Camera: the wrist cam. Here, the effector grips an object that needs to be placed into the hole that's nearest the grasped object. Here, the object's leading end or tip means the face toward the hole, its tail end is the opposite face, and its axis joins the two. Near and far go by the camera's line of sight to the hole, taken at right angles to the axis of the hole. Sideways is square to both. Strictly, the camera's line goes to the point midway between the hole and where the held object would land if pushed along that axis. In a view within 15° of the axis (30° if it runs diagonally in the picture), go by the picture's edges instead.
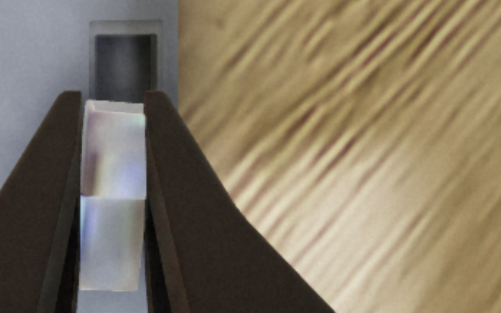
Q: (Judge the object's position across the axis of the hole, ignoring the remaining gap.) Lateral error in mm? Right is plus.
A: -8.3 mm

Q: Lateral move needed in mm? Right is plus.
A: 8.3 mm

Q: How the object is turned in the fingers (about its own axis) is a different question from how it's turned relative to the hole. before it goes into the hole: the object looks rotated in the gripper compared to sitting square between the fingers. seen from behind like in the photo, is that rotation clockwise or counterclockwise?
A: clockwise

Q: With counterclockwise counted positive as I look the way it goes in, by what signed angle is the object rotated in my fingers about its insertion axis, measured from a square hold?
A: -6°

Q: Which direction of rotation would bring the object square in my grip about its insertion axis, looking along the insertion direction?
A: Counterclockwise

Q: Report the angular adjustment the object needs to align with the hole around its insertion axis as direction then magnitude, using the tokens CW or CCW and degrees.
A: CCW 6

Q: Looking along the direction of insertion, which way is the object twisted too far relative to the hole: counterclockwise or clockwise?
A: clockwise

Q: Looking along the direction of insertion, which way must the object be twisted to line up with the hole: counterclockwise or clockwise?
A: counterclockwise

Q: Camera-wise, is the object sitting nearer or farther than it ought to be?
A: farther

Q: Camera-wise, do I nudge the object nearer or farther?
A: nearer
